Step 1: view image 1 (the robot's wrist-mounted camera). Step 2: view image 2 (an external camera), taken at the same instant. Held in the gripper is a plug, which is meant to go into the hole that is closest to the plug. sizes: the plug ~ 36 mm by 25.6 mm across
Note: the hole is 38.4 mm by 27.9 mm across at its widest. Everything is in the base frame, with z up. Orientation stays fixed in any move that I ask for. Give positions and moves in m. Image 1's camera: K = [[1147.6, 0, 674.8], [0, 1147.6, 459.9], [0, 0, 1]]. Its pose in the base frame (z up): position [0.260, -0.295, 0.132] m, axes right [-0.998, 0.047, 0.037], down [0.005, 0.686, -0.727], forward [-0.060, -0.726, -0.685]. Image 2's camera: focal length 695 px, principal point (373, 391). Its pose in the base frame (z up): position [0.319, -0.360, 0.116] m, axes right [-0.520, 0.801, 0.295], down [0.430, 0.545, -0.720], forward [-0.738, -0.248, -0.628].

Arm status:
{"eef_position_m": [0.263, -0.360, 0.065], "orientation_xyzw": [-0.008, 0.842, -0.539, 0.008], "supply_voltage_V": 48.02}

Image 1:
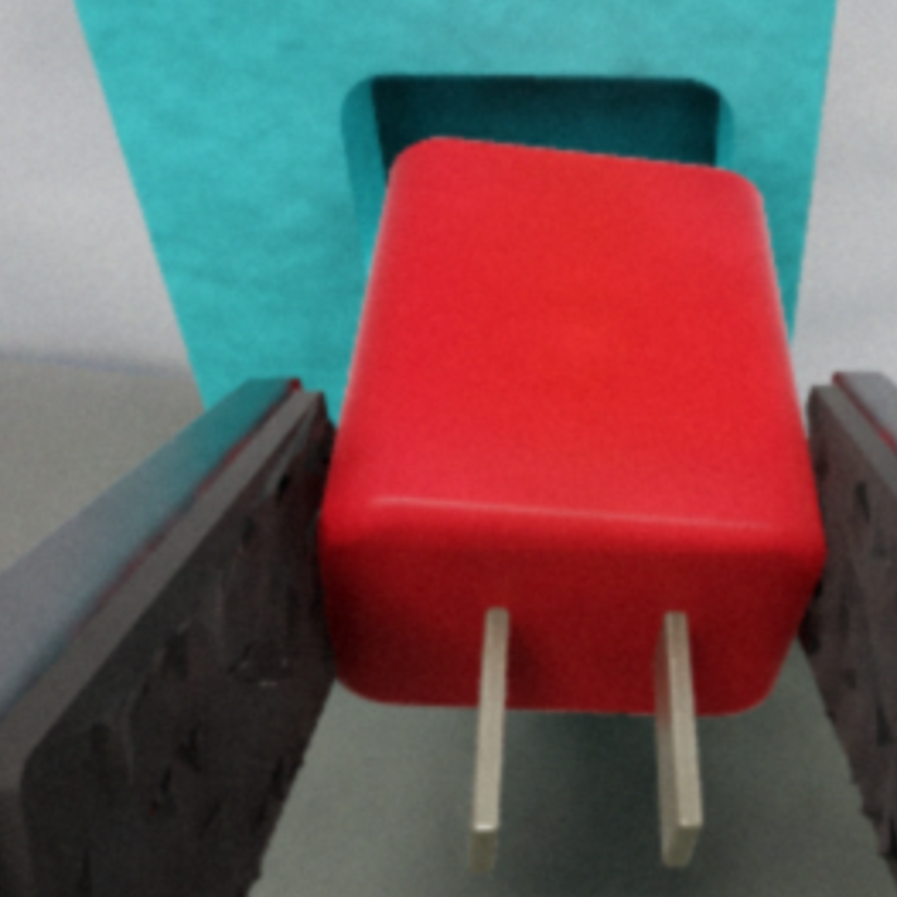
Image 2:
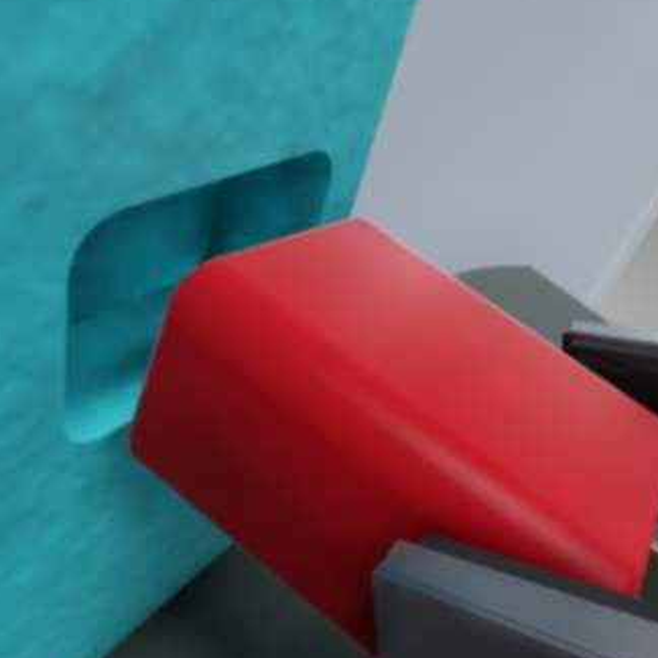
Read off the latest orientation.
[-0.008, 0.842, -0.539, 0.008]
